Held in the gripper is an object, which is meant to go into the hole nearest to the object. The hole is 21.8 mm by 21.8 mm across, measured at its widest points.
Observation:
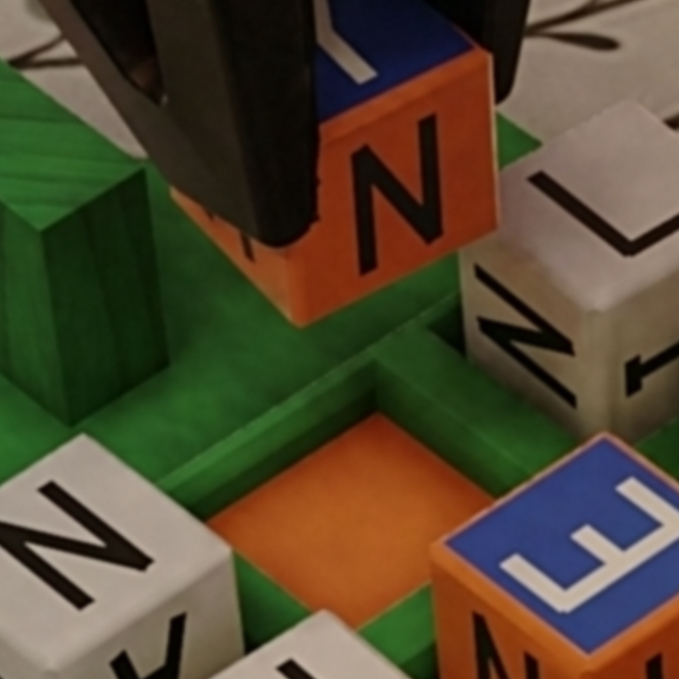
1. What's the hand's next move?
Twist the object 7° counterclockwise, as seen from its upper end. Then slide it straight in.
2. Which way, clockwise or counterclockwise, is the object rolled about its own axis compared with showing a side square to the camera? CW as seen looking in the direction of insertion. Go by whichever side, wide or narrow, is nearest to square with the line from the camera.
Counterclockwise
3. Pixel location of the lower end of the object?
(335, 215)
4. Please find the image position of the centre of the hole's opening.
(360, 493)
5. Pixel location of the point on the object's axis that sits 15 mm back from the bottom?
(324, 79)
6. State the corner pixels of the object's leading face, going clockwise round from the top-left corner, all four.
(166, 198), (370, 98), (506, 233), (298, 337)
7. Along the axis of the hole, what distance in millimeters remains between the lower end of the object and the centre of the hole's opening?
32 mm
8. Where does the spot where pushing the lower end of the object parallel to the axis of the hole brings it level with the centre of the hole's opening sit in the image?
(362, 494)
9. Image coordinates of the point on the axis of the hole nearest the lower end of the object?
(332, 215)
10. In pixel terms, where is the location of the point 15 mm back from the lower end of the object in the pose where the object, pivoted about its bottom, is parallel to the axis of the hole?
(321, 75)
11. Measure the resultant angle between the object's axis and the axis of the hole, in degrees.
2
